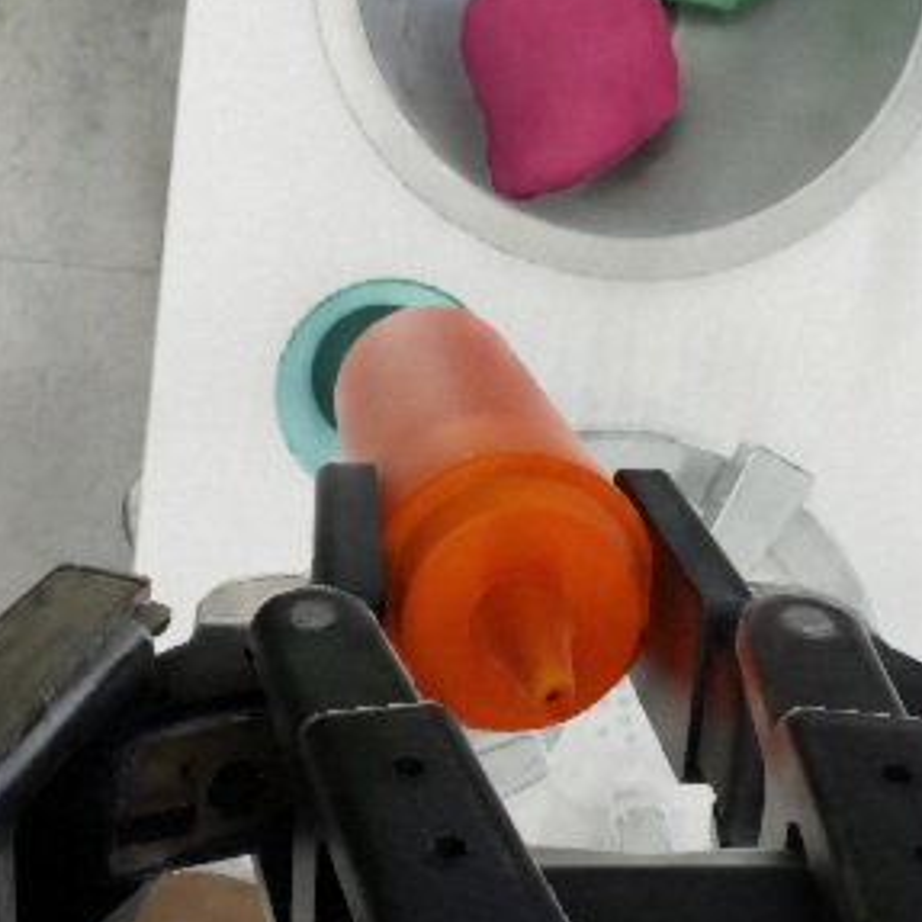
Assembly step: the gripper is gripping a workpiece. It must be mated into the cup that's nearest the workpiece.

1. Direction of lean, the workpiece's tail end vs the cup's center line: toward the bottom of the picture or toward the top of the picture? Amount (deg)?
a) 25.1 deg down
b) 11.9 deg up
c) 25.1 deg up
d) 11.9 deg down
d

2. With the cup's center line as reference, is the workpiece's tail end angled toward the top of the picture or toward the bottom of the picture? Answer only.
down

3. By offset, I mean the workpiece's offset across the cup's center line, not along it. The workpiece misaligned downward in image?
No

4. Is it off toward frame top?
Yes

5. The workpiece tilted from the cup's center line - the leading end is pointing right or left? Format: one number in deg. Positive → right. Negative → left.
-3.6

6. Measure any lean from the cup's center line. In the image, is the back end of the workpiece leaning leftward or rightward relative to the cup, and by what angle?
Rightward, 3.6°

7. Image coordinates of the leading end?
[428, 396]

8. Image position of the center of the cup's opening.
[390, 394]

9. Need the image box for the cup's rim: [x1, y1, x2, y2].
[280, 283, 500, 503]

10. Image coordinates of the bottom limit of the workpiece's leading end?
[426, 485]

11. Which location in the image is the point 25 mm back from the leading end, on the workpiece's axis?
[446, 439]

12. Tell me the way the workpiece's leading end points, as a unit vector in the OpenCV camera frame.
[-0.05, -0.23, 0.97]

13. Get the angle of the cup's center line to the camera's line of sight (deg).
4.2

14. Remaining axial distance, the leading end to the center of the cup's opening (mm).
Hard to tell when looking along the axis: roughly 21 to 48 mm. A look from the side would settle it.

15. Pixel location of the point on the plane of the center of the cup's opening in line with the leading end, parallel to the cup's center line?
[420, 384]

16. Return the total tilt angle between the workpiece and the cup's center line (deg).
12.5
